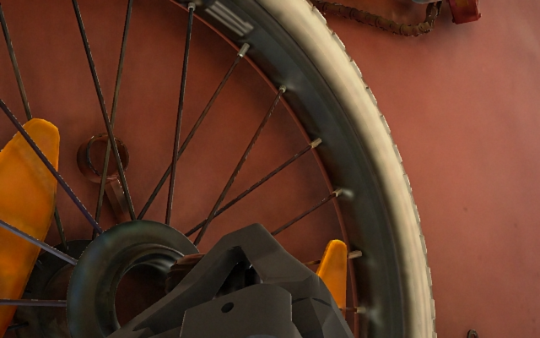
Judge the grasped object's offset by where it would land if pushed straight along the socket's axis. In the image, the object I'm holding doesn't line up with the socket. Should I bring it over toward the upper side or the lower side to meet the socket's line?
lower
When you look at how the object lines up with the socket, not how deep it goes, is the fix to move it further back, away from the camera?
No
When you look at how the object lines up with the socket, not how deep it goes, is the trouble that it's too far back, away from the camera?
Yes
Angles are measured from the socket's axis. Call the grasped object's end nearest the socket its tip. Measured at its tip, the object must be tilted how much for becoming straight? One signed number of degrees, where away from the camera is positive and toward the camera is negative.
+16°
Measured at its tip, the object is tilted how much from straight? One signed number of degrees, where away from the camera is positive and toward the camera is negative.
-16°
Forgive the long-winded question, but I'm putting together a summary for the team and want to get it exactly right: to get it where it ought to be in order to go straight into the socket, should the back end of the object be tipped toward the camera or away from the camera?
Toward
